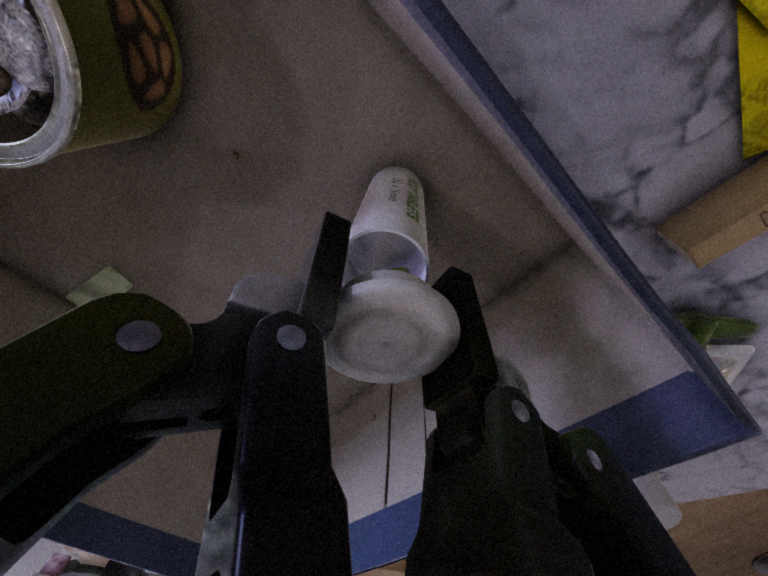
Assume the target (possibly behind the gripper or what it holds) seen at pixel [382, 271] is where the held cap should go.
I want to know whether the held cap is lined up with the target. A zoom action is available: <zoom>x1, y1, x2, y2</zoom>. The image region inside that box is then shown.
<zoom>280, 180, 500, 400</zoom>
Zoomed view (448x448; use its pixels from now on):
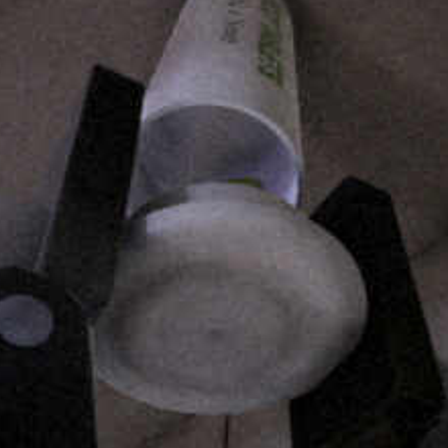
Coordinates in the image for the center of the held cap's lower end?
[216, 266]
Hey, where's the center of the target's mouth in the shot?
[209, 187]
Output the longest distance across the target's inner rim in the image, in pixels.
178 px
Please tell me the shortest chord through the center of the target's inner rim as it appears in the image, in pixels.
152 px
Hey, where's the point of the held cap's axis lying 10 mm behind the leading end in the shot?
[218, 325]
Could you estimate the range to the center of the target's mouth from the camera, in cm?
10.6 cm
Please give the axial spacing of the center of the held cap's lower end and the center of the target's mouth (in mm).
21.4 mm
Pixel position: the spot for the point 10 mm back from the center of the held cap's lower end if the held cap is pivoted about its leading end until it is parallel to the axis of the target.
[210, 317]
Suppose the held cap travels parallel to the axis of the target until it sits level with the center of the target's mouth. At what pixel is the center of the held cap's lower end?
[226, 185]
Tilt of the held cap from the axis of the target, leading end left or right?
Left
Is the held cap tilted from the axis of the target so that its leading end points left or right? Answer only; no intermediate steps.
Left
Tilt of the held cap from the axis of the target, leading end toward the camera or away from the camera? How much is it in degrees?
Toward, 7°
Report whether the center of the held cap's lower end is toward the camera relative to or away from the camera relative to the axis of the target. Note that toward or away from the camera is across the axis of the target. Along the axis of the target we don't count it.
Toward
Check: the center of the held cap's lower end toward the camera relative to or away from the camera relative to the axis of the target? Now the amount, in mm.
Toward, 0.7 mm
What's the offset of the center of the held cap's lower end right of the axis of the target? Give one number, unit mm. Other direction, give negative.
2.7
